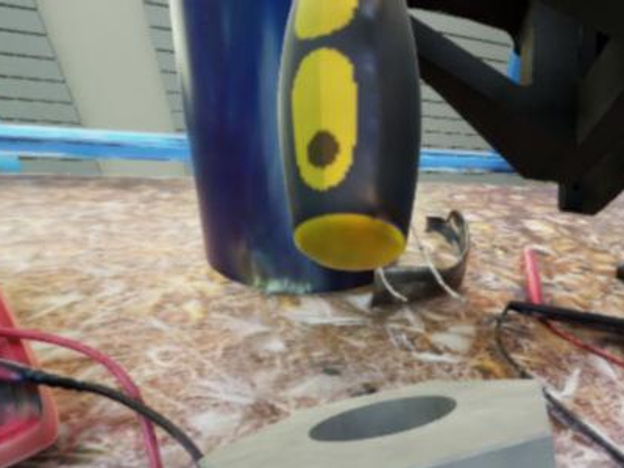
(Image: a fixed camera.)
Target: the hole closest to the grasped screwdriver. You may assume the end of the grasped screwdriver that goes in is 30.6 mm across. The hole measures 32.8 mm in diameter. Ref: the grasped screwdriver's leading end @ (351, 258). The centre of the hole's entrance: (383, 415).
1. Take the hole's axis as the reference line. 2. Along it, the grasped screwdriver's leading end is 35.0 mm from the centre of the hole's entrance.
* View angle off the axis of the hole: 77°

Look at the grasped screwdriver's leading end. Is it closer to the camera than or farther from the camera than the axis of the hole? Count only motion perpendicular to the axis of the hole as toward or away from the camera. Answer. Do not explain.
Farther
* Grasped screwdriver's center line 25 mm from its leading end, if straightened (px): (326, 138)
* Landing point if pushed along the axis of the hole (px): (382, 411)

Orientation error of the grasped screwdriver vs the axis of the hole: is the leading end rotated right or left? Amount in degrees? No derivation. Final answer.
11° left

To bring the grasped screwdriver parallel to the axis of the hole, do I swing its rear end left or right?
Left
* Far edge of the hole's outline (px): (380, 401)

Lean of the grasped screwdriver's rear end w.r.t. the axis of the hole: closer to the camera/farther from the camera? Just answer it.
Farther

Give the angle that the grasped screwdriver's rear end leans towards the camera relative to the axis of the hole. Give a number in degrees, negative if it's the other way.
-13
